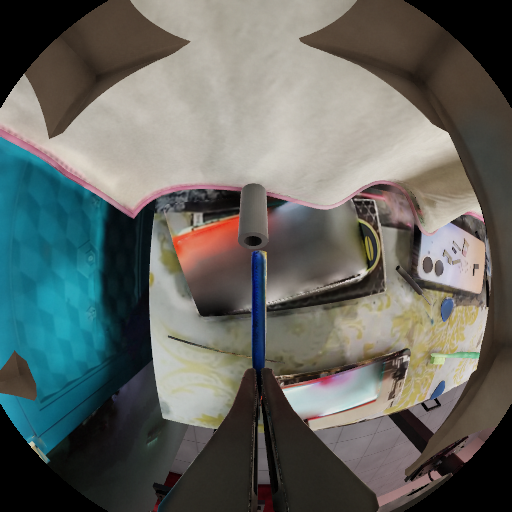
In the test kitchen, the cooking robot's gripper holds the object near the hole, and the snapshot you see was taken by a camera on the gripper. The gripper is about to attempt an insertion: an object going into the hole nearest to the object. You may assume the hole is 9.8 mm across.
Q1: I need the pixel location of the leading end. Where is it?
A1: [259, 253]
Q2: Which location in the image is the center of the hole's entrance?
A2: [253, 241]
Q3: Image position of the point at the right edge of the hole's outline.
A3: [261, 241]
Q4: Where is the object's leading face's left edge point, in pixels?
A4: [251, 253]
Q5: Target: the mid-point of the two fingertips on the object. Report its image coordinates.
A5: [258, 375]
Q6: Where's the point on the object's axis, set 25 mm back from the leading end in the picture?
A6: [258, 299]
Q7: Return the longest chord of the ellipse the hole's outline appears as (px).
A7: 18
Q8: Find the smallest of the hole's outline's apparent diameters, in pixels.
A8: 10
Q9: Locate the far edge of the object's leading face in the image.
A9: [258, 255]
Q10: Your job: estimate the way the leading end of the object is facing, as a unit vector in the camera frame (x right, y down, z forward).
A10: [0.01, -0.94, 0.33]
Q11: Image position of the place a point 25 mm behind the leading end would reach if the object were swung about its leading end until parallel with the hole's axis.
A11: [259, 297]
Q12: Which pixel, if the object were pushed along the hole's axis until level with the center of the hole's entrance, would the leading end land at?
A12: [259, 241]
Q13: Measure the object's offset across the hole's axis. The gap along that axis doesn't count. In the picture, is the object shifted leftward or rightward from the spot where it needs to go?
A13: It's shifted rightward.
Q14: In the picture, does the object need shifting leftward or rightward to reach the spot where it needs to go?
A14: It needs shifting leftward.
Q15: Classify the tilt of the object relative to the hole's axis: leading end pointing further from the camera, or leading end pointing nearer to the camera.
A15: Nearer
